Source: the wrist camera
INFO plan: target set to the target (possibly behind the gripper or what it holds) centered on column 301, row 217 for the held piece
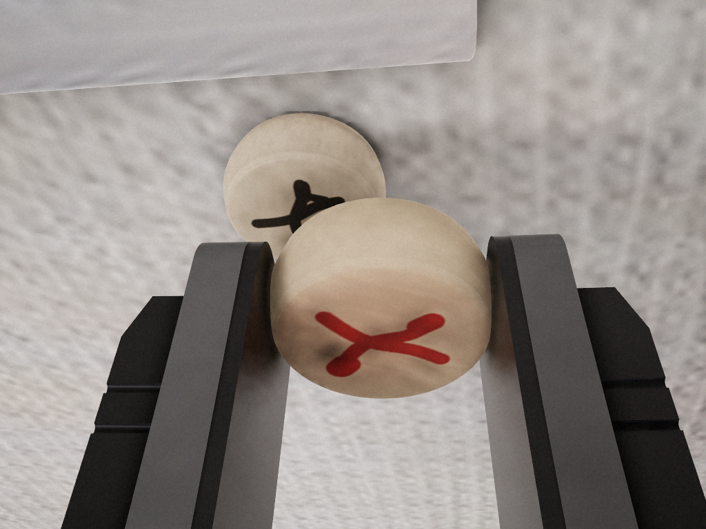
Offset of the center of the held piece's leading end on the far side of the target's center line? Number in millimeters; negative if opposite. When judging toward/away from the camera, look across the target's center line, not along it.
-13.3

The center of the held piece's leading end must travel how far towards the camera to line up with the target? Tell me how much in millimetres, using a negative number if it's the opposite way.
-13.3
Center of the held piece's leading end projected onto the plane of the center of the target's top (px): (383, 156)

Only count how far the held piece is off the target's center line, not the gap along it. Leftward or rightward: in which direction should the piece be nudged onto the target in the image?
Leftward
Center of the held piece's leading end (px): (380, 268)

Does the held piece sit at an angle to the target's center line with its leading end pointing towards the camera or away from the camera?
Away

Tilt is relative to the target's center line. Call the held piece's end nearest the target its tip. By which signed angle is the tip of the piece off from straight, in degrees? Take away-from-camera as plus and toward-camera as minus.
+3.6°
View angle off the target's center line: 46.0 degrees
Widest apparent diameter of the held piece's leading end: 202 px
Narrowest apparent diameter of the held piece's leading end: 140 px
